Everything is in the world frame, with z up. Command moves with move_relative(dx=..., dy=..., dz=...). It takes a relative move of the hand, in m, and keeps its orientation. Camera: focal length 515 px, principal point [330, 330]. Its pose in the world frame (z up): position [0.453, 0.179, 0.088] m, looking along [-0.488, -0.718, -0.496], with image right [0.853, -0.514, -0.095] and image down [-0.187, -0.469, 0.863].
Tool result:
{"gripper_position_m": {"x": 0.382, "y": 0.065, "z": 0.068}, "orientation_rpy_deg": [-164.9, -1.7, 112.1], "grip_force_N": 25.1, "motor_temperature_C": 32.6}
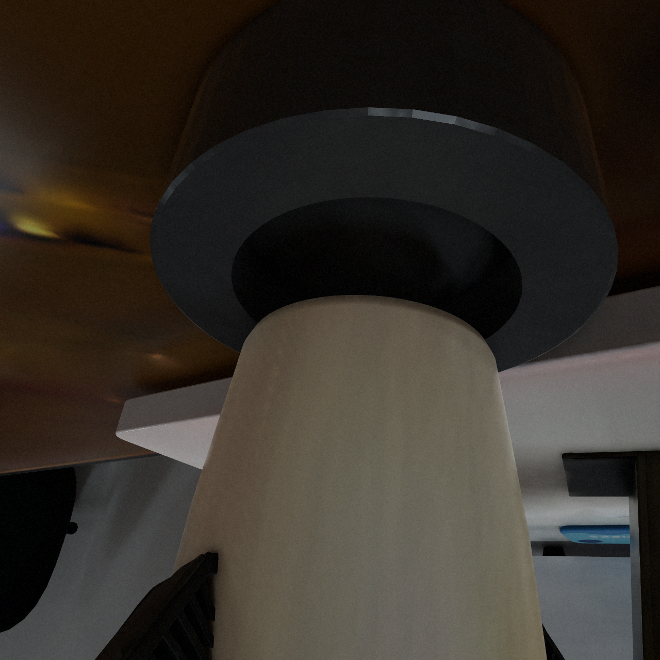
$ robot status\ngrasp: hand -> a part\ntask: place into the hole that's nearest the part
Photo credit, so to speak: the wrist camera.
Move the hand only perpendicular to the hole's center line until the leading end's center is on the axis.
move_relative(dx=0.008, dy=0.013, dz=0.000)

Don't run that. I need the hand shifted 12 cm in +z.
move_relative(dx=0.000, dy=0.000, dz=0.120)

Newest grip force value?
25.1 N
